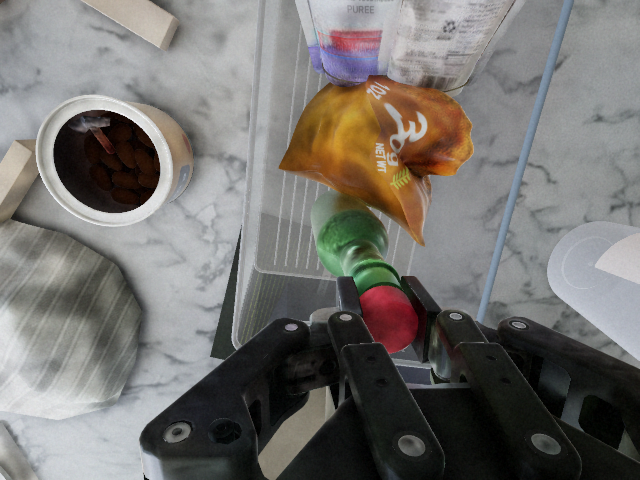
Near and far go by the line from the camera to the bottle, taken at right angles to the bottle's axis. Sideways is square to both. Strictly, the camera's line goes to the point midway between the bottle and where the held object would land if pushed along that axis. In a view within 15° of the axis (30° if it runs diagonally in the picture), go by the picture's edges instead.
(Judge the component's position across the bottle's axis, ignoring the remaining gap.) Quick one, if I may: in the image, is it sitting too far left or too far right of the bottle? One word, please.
left
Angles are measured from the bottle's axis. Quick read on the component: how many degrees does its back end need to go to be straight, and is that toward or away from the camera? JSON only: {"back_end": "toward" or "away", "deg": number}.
{"back_end": "toward", "deg": 4}
